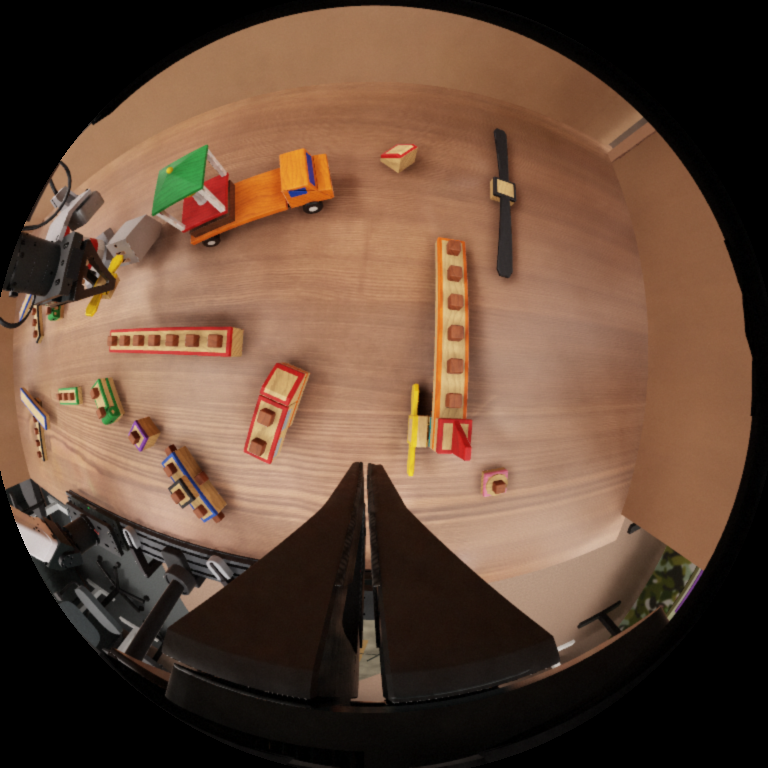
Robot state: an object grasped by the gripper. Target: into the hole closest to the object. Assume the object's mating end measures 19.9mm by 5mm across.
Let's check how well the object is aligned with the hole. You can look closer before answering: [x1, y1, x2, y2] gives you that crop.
[70, 230, 170, 330]
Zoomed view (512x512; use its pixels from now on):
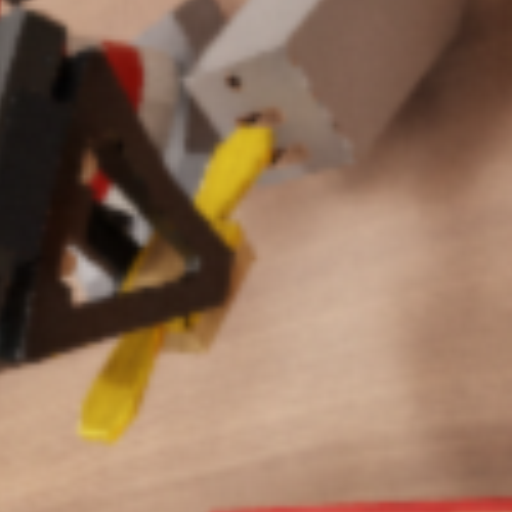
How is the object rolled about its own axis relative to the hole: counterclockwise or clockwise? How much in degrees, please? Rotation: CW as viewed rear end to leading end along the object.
Can't tell exactly from this view: somewhere between 24° clockwise and 8° counterclockwise. A closer look or another angle would help.
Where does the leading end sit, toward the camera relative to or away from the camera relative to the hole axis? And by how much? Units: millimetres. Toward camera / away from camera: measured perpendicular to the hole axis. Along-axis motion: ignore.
Can't tell exactly from this view: probably between 6.0 mm toward and 6.0 mm away. A closer look or another angle would help.
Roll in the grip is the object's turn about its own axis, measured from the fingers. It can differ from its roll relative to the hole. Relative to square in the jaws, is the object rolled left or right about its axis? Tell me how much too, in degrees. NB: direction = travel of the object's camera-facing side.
Can't tell exactly from this view: probably between 12° right and 44° right. A closer look or another angle would help.
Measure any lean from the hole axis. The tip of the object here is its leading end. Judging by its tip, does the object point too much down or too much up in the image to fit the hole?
up
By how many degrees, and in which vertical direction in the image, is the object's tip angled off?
4° up
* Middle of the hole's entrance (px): [259, 120]
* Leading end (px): [258, 130]
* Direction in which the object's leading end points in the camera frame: [0.02, -0.94, 0.34]
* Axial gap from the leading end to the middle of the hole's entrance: 2.8 mm
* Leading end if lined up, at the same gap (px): [254, 127]
